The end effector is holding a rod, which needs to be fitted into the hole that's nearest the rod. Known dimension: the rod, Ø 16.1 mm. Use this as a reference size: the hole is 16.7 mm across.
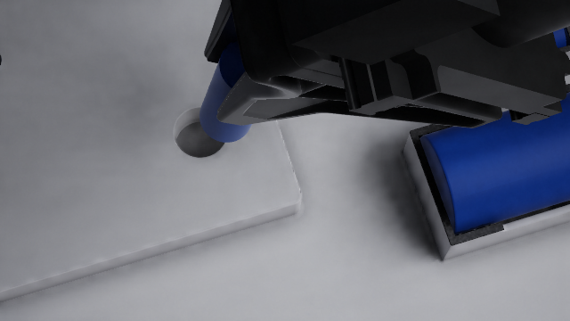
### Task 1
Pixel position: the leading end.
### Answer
(225, 117)
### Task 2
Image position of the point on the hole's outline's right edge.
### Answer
(226, 131)
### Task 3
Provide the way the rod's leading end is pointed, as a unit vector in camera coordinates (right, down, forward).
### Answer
[-0.17, 0.25, 0.95]
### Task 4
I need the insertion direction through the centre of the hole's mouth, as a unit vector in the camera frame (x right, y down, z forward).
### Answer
[-0.04, 0.31, 0.95]
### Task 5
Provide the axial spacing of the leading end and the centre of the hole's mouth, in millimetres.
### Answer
24.6
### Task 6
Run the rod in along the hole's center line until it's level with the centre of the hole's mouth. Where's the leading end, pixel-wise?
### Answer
(225, 143)
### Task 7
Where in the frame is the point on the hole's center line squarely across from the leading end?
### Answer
(198, 105)
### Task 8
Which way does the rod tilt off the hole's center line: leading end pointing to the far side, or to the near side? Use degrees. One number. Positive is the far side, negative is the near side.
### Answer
4
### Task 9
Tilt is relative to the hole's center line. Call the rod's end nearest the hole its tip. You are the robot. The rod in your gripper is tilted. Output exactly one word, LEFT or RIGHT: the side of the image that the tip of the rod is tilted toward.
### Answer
LEFT
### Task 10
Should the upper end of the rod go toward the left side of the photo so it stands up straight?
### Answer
Yes
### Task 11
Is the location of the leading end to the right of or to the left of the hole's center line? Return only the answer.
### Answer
Right
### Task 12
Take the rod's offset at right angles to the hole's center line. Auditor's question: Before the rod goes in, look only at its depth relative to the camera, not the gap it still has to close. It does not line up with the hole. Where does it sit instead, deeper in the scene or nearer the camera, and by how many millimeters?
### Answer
Nearer the camera, 4.2 mm
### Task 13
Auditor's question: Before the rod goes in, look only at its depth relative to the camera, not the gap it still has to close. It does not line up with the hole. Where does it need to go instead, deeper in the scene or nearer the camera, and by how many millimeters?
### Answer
Deeper in the scene, 4.2 mm
